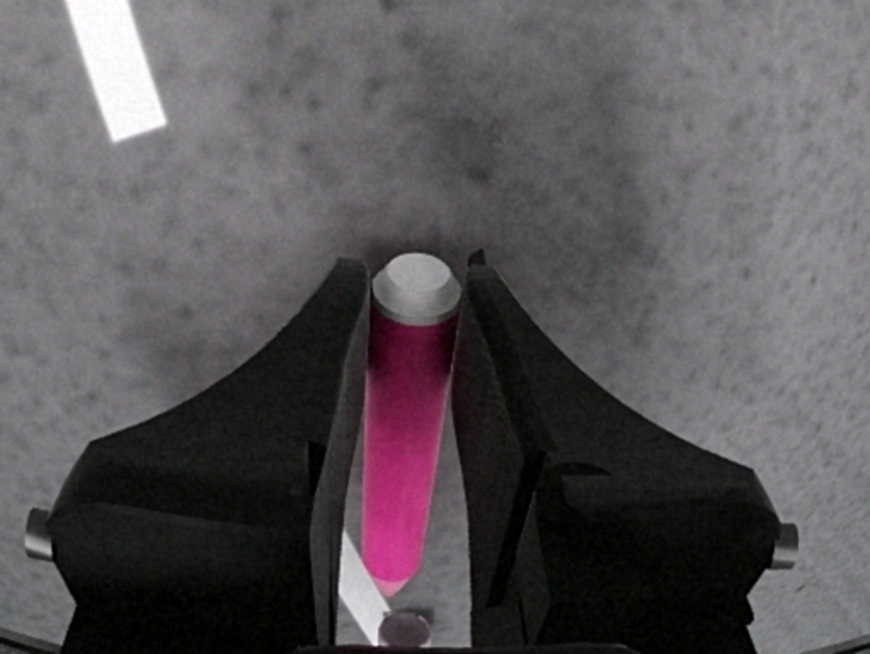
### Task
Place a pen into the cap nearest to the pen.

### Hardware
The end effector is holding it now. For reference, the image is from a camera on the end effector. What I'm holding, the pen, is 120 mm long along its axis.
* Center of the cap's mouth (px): x=404, y=631
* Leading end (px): x=388, y=592
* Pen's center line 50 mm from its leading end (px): x=396, y=503
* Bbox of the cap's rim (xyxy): [380, 613, 428, 650]
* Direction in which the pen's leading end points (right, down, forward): [-0.11, 0.88, 0.47]
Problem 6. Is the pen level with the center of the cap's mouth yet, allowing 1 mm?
No
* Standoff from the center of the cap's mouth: 16.9 mm
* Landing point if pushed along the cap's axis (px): x=386, y=623
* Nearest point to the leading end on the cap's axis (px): x=407, y=600
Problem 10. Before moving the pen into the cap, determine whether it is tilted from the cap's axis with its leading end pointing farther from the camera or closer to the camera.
Farther
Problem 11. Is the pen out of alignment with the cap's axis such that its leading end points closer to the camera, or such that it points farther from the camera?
Farther
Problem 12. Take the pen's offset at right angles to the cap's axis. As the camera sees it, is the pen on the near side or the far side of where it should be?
the far side
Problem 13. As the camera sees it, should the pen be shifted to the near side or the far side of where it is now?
the near side
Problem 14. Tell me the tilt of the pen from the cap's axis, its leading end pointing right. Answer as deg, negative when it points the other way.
-1
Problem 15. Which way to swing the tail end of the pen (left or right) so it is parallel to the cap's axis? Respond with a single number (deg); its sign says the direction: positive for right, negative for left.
-1
